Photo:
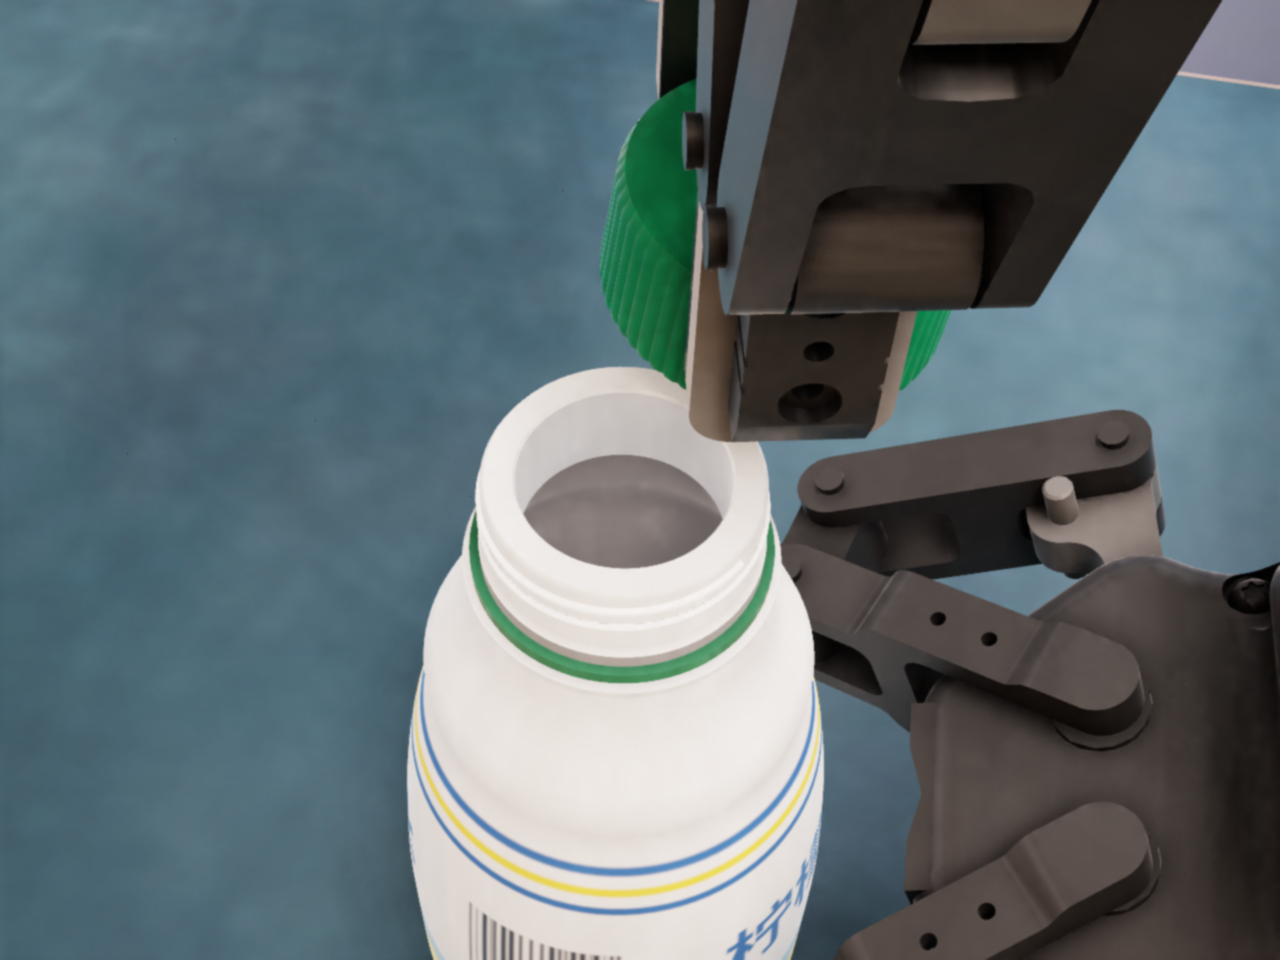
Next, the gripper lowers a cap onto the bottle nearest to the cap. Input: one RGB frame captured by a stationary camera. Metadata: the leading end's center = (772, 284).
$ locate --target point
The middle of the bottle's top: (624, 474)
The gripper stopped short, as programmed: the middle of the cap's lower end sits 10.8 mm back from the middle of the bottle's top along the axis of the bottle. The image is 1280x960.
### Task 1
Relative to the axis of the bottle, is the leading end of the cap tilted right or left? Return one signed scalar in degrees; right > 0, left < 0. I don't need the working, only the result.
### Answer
-6
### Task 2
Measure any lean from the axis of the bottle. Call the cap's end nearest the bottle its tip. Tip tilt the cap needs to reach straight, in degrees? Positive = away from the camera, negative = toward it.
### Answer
+2°
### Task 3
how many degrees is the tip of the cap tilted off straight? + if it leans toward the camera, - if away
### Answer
+2°
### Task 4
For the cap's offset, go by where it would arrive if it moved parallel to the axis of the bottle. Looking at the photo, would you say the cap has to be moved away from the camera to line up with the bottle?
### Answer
No
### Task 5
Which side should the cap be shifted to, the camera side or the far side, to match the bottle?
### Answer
The camera side, 22.1 mm.
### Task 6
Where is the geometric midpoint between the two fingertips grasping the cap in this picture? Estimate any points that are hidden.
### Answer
(766, 223)
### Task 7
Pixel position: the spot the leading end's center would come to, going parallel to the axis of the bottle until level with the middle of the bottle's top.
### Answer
(764, 343)
